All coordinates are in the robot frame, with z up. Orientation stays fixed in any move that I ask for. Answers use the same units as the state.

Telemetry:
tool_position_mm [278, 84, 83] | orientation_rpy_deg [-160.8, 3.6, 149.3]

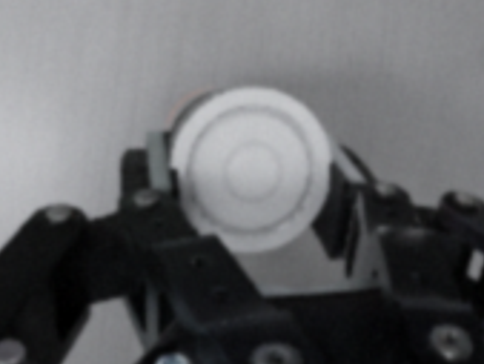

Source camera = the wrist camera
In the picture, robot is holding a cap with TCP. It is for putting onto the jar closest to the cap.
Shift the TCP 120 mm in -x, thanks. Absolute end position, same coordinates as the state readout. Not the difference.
[158, 84, 83]
